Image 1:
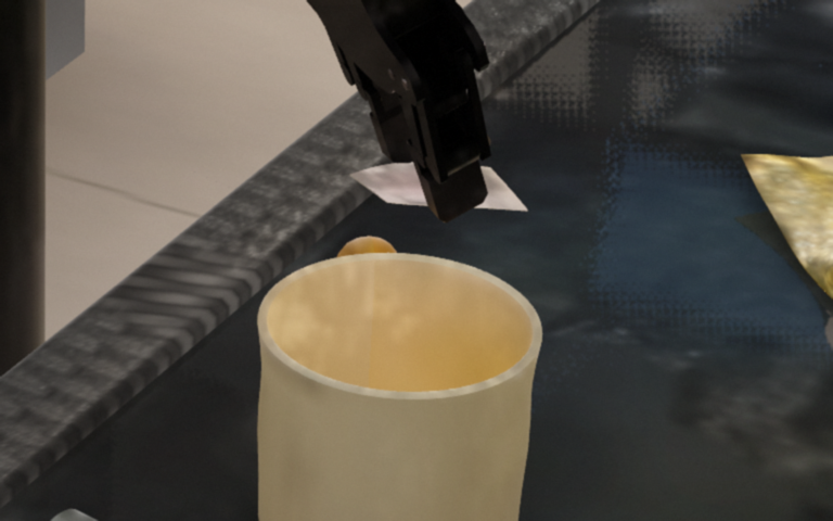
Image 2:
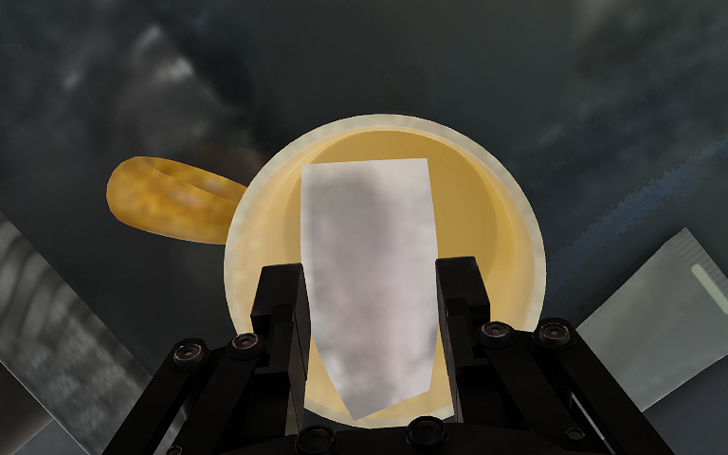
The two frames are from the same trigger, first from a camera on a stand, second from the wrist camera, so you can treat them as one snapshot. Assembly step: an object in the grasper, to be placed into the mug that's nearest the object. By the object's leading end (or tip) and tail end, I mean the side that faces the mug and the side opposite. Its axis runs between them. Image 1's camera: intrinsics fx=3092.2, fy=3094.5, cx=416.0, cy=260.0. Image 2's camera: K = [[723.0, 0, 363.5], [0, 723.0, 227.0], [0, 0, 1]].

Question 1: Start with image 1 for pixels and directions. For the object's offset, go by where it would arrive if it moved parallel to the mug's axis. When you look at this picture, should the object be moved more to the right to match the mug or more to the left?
left
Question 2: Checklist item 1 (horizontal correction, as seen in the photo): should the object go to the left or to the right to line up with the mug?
Left
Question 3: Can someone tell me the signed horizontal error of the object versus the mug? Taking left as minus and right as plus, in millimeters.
+4 mm
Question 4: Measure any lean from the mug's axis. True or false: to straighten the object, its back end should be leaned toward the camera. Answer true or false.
true
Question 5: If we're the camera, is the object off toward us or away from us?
away from us
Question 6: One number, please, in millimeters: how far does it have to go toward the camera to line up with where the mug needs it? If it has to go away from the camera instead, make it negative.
+3 mm
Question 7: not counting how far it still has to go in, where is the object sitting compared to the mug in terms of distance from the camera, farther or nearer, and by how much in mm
farther, 3 mm
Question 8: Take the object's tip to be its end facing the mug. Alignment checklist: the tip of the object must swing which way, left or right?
right
